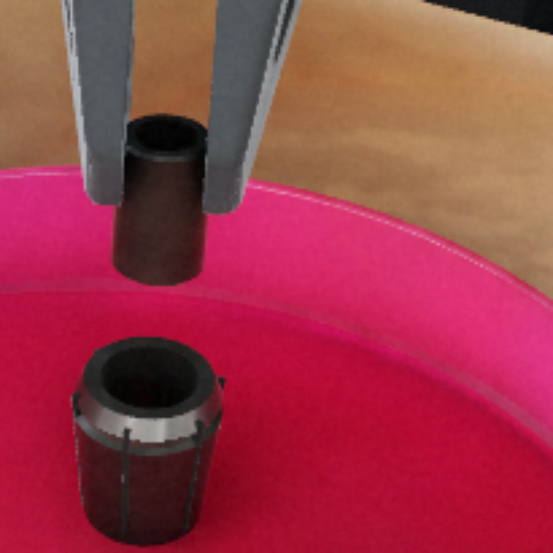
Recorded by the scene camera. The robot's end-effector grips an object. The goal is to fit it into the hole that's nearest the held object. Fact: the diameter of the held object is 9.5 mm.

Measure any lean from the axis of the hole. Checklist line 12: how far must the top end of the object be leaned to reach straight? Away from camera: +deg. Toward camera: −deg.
-7°
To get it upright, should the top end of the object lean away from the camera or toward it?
toward
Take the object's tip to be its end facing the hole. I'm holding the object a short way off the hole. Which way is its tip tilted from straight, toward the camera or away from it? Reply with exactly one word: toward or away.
toward
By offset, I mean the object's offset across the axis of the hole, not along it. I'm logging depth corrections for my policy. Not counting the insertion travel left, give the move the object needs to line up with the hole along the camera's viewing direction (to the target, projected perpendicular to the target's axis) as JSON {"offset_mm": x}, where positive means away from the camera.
{"offset_mm": -2}
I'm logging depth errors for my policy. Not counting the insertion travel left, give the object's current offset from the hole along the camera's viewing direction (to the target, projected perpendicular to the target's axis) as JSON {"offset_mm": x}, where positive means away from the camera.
{"offset_mm": 2}
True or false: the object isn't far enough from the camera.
False
